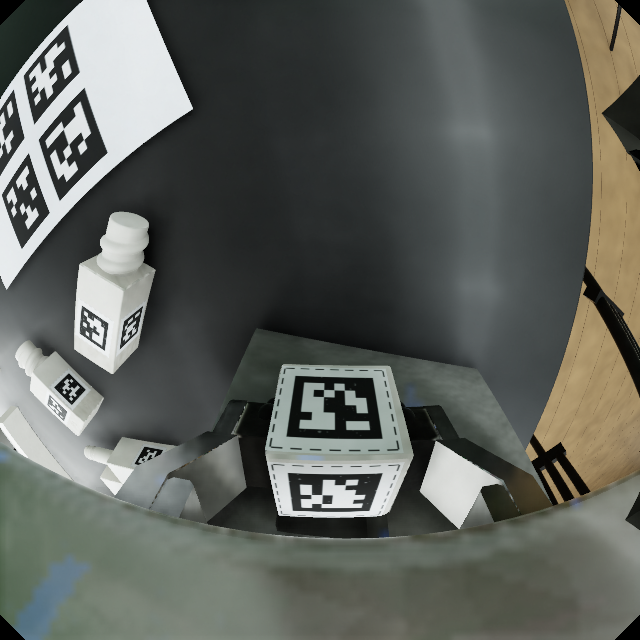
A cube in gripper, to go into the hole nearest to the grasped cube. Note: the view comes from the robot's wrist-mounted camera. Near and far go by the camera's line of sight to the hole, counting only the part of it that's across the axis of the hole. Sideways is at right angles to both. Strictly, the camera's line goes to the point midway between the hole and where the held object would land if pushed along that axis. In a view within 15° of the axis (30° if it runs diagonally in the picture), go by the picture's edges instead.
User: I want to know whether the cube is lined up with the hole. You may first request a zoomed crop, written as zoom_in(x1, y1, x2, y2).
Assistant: zoom_in(160, 340, 420, 600)
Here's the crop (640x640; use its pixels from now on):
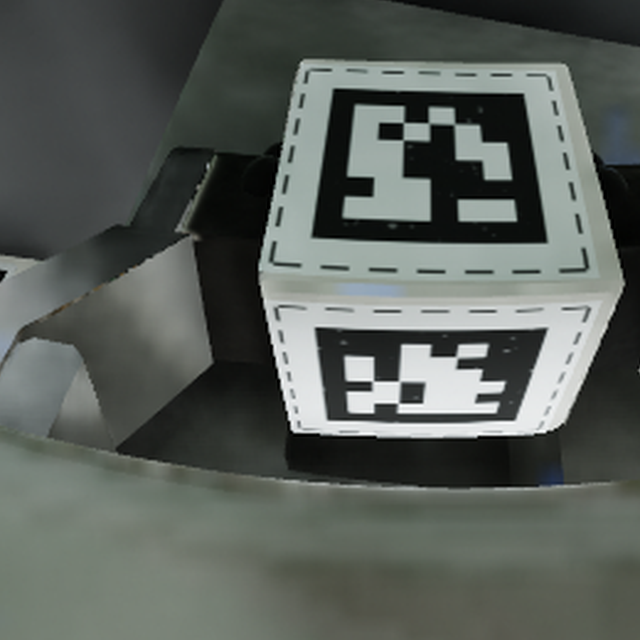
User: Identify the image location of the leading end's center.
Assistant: [424, 327]
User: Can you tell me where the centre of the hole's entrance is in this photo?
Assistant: [429, 369]
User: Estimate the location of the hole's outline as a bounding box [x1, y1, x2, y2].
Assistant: [282, 252, 565, 492]
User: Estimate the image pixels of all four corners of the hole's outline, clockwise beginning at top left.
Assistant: [314, 252], [540, 283], [565, 492], [282, 469]
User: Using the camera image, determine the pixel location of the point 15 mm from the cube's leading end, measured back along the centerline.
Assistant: [431, 254]
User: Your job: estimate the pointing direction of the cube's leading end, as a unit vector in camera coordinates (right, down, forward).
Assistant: [-0.02, 0.87, 0.49]
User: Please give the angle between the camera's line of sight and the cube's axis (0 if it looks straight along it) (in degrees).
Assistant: 32
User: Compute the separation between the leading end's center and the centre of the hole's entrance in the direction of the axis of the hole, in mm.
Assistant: 3.9
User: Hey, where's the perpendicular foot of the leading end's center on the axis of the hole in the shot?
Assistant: [437, 353]
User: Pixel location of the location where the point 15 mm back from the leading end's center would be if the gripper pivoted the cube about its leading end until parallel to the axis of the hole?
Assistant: [456, 251]
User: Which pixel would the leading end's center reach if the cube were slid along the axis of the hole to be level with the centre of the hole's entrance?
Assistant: [417, 343]
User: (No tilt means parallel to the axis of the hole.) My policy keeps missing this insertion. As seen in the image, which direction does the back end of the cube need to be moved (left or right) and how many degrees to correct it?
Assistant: Right, 9 degrees
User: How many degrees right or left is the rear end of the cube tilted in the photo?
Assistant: 9° left.
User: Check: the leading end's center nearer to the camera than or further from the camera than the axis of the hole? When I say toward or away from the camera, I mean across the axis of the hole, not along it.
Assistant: further
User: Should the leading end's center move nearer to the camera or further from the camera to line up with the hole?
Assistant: nearer
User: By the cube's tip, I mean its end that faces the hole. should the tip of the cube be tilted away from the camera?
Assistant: no
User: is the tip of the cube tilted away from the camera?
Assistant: yes
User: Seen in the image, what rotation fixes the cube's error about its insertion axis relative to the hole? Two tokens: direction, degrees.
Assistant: clockwise 2
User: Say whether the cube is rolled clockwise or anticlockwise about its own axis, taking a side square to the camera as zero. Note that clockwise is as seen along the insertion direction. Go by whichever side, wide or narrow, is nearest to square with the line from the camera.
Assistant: anticlockwise
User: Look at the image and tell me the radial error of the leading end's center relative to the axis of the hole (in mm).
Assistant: 3.9
